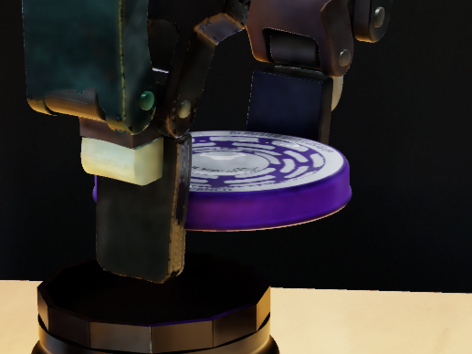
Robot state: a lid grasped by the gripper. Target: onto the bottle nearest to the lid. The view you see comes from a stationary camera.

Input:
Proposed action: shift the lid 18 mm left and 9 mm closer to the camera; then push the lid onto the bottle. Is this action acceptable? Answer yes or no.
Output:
Yes. It's already straight, so go ahead.
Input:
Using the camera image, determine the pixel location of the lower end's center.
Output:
(222, 194)
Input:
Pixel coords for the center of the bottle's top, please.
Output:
(154, 285)
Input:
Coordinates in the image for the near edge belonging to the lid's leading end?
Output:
(225, 231)
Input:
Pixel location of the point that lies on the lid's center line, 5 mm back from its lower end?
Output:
(222, 175)
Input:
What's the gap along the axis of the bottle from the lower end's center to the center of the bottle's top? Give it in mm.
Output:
22 mm
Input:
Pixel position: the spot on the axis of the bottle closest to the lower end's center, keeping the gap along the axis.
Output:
(153, 205)
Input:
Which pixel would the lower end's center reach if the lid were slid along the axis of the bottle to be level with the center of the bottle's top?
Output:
(222, 273)
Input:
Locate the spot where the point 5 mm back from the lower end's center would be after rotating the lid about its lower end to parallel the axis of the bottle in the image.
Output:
(222, 175)
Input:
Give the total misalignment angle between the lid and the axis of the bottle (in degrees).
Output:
1°
